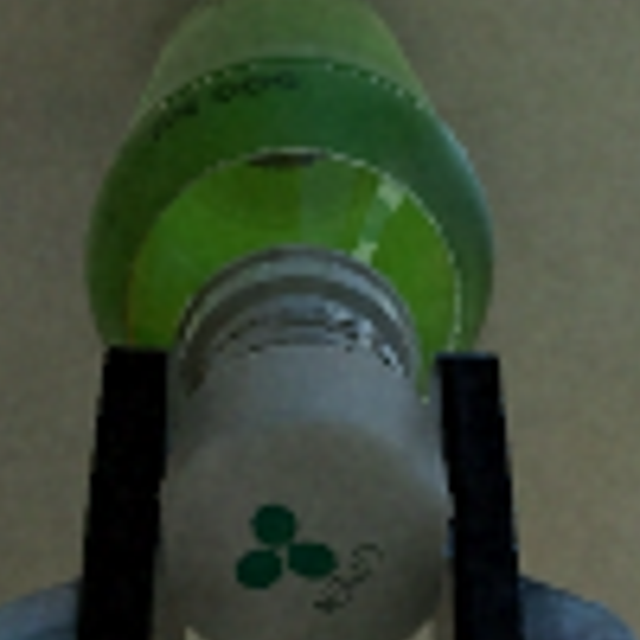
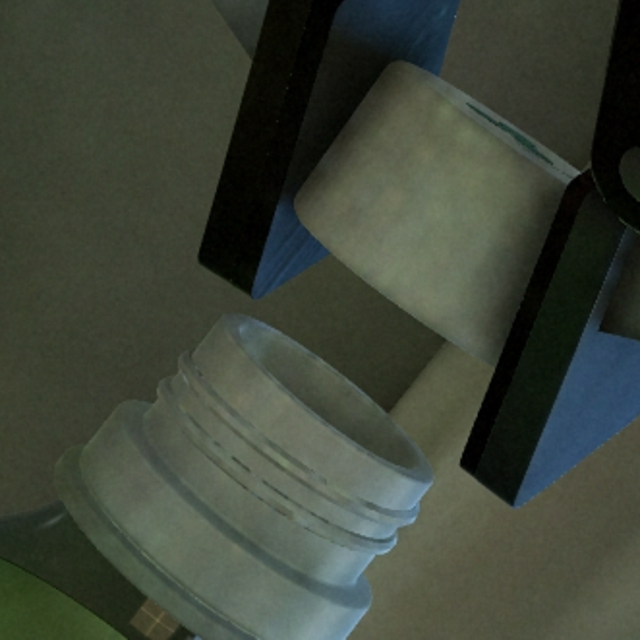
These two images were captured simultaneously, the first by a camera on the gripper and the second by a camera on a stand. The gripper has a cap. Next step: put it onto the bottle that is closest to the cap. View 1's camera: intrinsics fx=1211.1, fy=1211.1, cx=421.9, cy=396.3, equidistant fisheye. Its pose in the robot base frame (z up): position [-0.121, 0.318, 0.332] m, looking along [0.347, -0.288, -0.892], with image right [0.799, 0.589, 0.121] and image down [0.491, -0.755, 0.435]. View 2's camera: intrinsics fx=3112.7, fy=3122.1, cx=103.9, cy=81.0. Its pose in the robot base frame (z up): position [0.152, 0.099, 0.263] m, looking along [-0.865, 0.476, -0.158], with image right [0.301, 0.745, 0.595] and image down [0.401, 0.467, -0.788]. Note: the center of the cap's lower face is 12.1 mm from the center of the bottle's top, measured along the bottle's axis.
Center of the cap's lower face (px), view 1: (307, 468)
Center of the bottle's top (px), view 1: (300, 434)
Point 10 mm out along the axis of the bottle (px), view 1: (303, 476)
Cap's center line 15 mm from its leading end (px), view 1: (304, 543)
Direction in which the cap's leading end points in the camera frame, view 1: [-0.06, -0.43, 0.90]
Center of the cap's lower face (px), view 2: (420, 298)
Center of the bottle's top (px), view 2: (329, 395)
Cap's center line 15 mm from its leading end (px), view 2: (512, 166)
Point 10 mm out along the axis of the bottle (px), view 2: (395, 311)
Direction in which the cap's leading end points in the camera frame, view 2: [-0.56, 0.82, 0.13]
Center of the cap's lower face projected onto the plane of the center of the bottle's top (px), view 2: (341, 399)
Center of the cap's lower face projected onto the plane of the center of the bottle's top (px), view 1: (303, 417)
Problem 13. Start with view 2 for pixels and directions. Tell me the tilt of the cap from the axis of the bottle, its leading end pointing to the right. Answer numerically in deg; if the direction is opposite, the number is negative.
3
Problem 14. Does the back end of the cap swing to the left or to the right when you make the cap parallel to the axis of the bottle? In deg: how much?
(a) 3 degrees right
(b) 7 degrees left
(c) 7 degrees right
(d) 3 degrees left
a
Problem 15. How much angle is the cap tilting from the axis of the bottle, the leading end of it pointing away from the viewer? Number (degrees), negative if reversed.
-1
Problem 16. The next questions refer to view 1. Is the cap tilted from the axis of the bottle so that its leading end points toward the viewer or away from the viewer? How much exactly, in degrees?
Away, 1 degree
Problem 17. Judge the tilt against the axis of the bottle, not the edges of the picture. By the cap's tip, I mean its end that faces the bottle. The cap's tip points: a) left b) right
b
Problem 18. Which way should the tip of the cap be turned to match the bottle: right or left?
Left
